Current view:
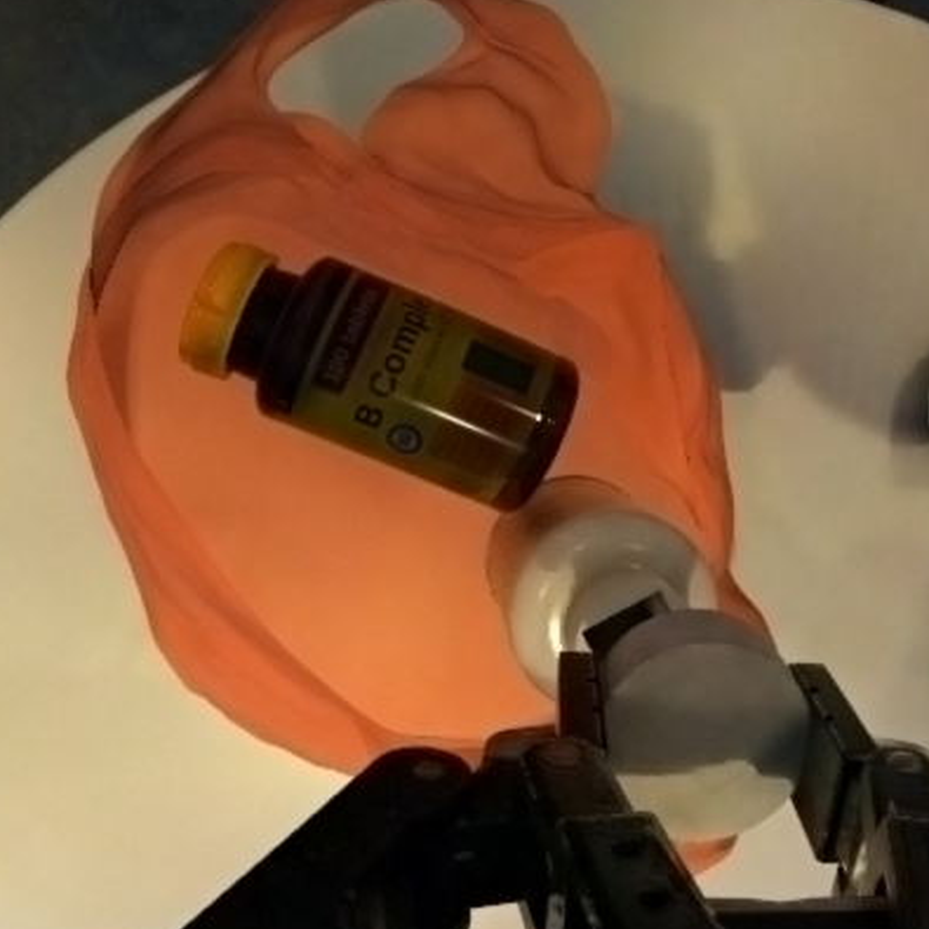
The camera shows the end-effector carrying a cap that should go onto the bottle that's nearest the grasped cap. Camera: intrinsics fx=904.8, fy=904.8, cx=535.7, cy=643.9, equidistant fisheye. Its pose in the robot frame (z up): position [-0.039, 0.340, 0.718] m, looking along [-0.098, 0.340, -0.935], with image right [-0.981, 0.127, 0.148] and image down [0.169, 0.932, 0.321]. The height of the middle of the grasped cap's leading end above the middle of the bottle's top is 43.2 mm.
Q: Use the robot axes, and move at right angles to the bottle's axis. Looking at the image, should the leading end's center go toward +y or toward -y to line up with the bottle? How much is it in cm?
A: +y, 0.4 cm

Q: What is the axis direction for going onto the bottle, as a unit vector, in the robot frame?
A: [0.00, 0.00, -1.00]

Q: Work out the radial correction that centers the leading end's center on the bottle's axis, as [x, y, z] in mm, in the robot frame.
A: [-0.9, 4.0, 0.0]

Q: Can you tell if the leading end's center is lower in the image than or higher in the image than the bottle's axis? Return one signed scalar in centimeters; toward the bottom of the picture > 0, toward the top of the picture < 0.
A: -0.4

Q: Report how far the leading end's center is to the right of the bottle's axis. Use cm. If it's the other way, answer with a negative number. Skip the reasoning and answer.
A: -0.1

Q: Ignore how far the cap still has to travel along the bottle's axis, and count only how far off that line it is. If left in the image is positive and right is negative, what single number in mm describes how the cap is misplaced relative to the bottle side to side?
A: +1 mm

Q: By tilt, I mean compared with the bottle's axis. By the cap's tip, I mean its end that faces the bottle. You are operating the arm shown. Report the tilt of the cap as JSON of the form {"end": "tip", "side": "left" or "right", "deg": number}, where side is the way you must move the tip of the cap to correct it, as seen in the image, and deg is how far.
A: {"end": "tip", "side": "left", "deg": 9.9}

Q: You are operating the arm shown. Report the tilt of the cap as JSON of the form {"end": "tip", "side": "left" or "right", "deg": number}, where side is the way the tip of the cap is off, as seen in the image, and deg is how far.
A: {"end": "tip", "side": "right", "deg": 9.9}

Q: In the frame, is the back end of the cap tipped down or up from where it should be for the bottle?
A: down

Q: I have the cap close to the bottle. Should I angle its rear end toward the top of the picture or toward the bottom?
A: Top
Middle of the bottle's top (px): (639, 647)
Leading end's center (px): (690, 702)
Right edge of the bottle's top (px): (702, 644)
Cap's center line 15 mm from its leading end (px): (701, 739)
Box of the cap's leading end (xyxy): [591, 609, 787, 787]
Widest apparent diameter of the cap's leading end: 198 px
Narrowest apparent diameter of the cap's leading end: 176 px
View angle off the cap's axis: 26.9°
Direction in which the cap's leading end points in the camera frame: [0.02, -0.38, 0.93]
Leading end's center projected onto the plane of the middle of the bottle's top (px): (634, 632)
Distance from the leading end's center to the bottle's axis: 0.4 cm
